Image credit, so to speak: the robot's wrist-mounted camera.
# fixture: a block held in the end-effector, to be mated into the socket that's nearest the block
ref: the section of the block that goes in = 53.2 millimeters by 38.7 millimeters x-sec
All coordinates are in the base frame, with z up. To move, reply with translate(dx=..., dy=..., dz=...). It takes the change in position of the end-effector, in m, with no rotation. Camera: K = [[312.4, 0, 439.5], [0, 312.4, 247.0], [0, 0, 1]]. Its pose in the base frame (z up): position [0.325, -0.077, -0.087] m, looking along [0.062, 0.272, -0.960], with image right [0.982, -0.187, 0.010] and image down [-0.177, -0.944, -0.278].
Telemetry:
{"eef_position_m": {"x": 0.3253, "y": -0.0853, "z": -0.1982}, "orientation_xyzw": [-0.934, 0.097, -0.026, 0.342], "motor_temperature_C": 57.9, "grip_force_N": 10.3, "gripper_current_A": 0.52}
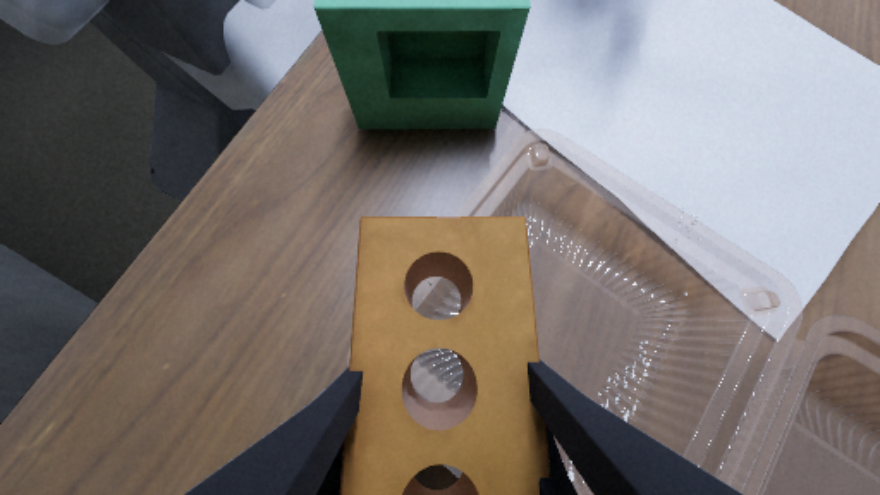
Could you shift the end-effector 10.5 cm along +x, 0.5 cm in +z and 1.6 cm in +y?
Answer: translate(dx=0.1050, dy=0.0160, dz=0.0050)

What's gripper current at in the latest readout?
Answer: 0.52 A

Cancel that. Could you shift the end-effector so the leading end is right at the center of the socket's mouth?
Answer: translate(dx=0.0159, dy=0.0897, dz=-0.0126)
